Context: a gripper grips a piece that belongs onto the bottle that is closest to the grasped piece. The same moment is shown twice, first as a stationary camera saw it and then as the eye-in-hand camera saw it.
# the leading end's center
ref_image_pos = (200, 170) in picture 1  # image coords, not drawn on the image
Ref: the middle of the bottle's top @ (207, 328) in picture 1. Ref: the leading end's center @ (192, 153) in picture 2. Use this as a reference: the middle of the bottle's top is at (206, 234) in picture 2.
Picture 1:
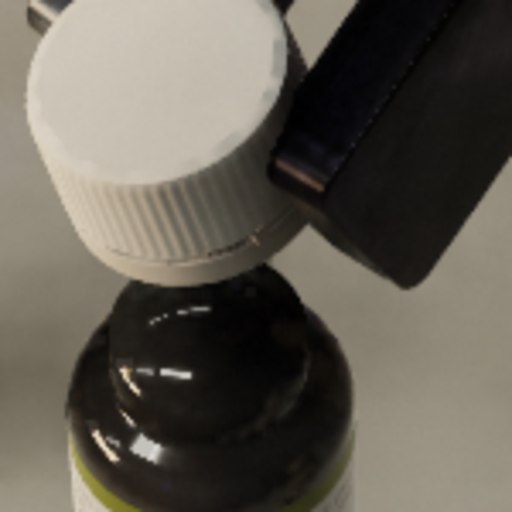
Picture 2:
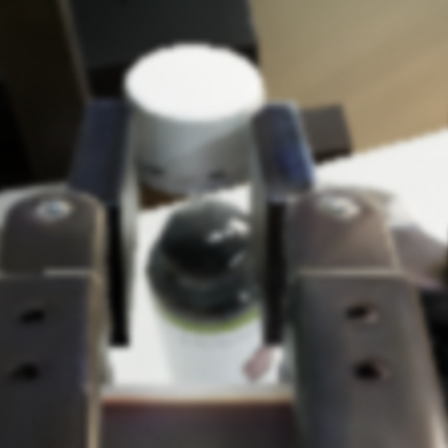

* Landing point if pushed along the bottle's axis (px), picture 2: (204, 233)
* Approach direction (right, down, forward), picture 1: [0.05, 0.56, 0.82]
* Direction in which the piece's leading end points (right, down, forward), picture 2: [0.00, 0.79, 0.61]
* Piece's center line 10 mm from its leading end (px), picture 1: (168, 98)
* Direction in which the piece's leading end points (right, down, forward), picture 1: [0.27, 0.49, 0.83]
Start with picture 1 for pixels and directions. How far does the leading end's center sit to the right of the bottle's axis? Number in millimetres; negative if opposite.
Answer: 0.0
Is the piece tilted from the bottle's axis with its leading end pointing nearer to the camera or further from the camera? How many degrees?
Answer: 3.8 degrees further
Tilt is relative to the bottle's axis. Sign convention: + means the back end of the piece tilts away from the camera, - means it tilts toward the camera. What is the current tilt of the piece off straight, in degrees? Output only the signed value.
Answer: -3.8
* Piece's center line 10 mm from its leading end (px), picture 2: (193, 101)
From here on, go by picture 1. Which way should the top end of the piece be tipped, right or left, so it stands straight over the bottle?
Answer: It should be tipped right.
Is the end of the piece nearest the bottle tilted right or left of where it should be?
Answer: right
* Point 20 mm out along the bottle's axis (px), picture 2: (195, 158)
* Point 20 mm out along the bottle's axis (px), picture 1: (200, 173)
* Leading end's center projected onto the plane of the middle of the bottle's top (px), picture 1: (208, 332)
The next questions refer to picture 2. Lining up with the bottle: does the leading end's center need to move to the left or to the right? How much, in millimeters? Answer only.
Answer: 0.3 mm right
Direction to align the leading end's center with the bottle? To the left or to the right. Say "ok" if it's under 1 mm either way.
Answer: ok
